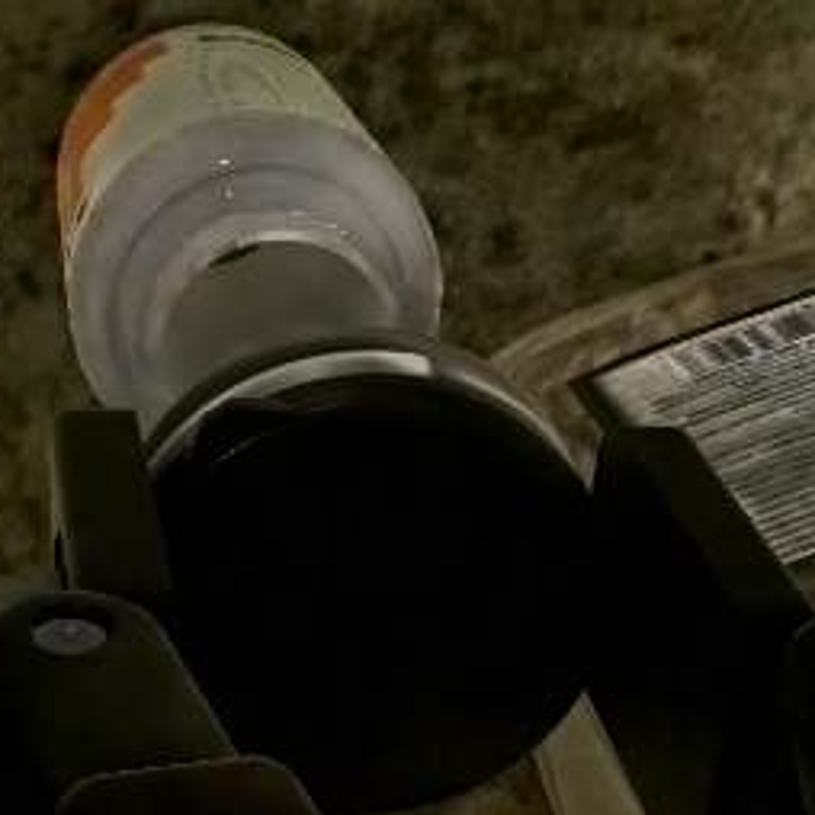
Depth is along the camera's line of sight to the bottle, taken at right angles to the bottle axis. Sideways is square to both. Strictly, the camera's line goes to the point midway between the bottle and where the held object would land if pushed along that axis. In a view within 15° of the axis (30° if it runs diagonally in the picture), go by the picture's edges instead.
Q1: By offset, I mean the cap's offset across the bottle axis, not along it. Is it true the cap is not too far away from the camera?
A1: Yes
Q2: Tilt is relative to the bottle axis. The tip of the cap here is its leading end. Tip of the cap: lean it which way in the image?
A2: Left
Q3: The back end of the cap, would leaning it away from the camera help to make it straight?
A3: No
